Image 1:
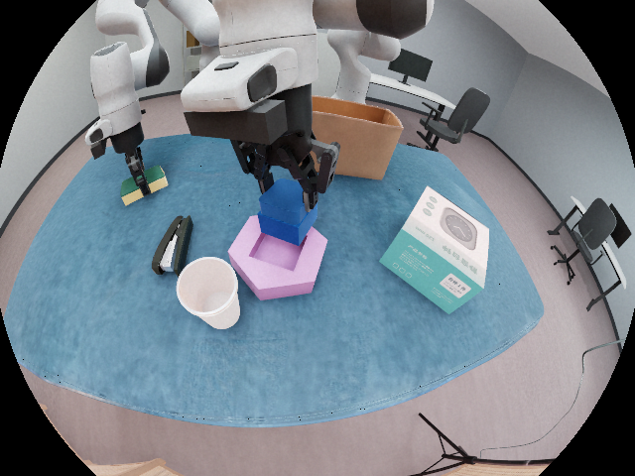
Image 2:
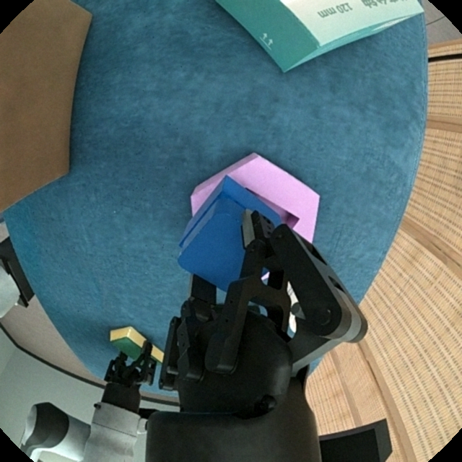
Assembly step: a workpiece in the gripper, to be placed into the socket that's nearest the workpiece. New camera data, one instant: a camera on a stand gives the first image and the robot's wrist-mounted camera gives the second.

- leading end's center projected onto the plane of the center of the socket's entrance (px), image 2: [232, 213]
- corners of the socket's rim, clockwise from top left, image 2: [245, 186], [300, 218], [265, 265], [212, 241]
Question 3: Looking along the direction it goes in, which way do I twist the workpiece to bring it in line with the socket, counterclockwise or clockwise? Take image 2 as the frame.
Twist it 8° counterclockwise.
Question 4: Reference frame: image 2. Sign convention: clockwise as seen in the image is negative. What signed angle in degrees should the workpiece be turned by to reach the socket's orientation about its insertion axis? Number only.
8
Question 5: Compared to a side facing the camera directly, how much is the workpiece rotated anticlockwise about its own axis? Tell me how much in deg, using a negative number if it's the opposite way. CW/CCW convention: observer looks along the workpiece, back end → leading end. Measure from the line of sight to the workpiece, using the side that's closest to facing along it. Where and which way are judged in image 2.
-33
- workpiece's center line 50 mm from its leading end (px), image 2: [229, 251]
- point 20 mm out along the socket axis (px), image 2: [258, 238]
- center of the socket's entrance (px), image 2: [256, 229]
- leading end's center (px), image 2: [232, 219]
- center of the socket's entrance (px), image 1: [279, 245]
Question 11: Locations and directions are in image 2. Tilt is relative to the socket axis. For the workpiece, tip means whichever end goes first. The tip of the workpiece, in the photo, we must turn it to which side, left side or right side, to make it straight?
left
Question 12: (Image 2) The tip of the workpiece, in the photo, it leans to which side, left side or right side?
right
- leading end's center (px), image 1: [289, 224]
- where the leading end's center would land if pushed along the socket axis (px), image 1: [288, 231]
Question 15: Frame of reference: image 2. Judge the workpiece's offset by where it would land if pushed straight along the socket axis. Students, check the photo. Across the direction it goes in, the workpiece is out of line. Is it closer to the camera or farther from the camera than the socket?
Closer
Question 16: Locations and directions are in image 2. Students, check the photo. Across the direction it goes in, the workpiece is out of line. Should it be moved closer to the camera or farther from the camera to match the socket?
Farther
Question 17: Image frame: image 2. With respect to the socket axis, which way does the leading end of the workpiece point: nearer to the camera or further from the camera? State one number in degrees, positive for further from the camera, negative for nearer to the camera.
-5
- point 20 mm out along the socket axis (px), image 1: [279, 237]
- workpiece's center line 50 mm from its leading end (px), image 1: [287, 199]
